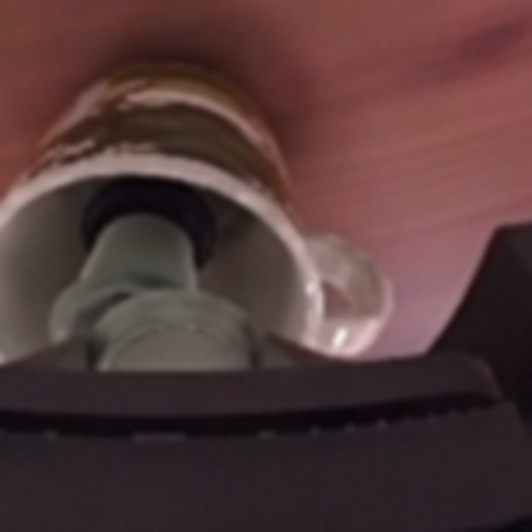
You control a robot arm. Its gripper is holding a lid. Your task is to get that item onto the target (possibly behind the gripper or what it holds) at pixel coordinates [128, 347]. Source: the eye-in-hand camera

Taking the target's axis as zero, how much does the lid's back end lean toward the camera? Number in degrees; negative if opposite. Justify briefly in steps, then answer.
Leading end at (175, 364)
10 mm back along its center line: (175, 390)
If it were straight, that would be at (172, 396)
The difference has a component of 6.0 px toward the camera
At about 3.58 px/mm, that's 6.0 / 3.58 = 1.7 mm
Its back end leans asin(1.7 / 10) = 10° that way, so its leading end points away from the camera
=> 10
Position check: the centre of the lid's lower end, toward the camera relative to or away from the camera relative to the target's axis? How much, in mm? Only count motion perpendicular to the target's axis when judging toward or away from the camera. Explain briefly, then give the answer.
Leading end at (175, 364), target at (128, 347)
Gap along the axis ≈ 7.9 mm
Pushed straight on, it lands at (177, 340)
Its miss has a component of 12.9 px toward the camera
Scale that way ≈ 3.44 px/mm
Offset = 12.9 / 3.44 = 3.8 mm
=> Toward, 3.8 mm
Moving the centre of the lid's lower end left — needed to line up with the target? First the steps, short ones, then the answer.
Leading end at (175, 364), target at (128, 347)
Gap along the axis ≈ 7.9 mm
Pushed straight on, it lands at (177, 340)
Its miss has a component of 46.9 px right
Scale that way ≈ 4.79 px/mm
Offset = 46.9 / 4.79 = 9.8 mm
=> Yes
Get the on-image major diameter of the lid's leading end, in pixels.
180 px
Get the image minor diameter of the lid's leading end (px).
143 px
